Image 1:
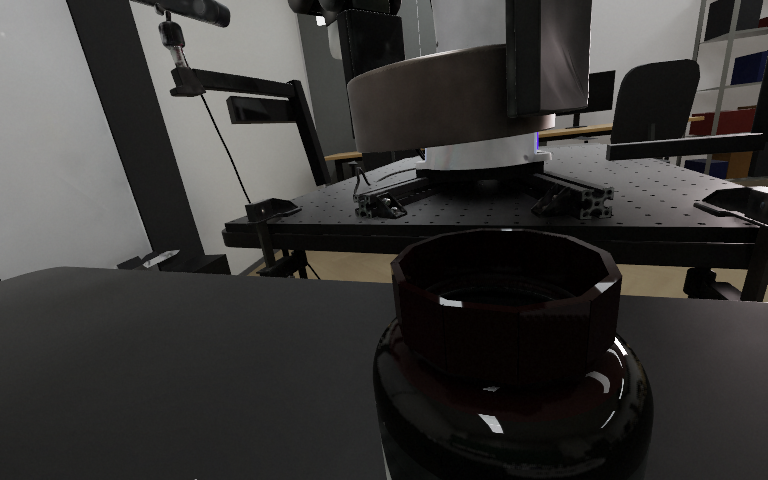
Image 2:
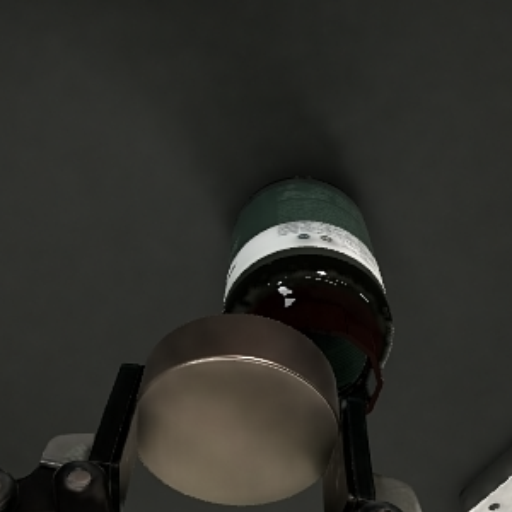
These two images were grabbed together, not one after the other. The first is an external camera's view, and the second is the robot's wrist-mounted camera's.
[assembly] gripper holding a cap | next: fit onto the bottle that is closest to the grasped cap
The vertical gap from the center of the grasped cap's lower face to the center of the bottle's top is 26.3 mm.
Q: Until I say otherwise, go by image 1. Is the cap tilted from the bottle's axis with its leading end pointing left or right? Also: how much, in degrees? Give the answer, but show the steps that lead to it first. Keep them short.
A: Leading end at (449, 139)
10 mm back along its center line: (447, 102)
If it were straight, that would be at (447, 102)
The difference has a component of 0.6 px left
At about 3.63 px/mm, that's 0.6 / 3.63 = 0.2 mm
Its rear end leans asin(0.2 / 10) = 1° that way, so its leading end points right
Answer: 1 degree right
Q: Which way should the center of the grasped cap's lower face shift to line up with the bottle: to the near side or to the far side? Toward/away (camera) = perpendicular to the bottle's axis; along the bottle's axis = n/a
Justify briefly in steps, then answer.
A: Image 1: leading end at (449, 139), bottle at (494, 257)
Image 2: leading end at (238, 394), bottle at (310, 386)
Let g be the gap along the axis, d the offset away from image 1's camera, and s the offset to the right in image 1
s ≈ -10.0 mm
In image 1 it looks 34.3 mm out along the axis: 0.93 g + 0.37 d + 0.02 s = 34.3
In image 2 it looks 0.8 mm out along the axis: 0.65 g - 0.7 d - 0.3 s = 0.8
Solving: g = 26.2 mm, d = 27.4 mm
Answer: near side
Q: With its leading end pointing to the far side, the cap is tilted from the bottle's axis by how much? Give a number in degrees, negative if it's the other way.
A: 1
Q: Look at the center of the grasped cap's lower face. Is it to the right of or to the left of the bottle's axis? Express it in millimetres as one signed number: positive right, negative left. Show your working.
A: Leading end at (449, 139), bottle at (494, 257)
Gap along the axis ≈ 26.3 mm
Pushed straight on, it lands at (454, 226)
Its miss has a component of 37.9 px left
Scale that way ≈ 3.78 px/mm
Offset = 37.9 / 3.78 = 10.0 mm
Answer: -10.0
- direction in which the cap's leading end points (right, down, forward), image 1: [0.13, 0.94, 0.31]
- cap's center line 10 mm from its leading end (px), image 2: (236, 419)
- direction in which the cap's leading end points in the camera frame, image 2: [0.07, -0.64, 0.77]
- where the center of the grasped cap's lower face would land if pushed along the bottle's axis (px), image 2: (242, 338)
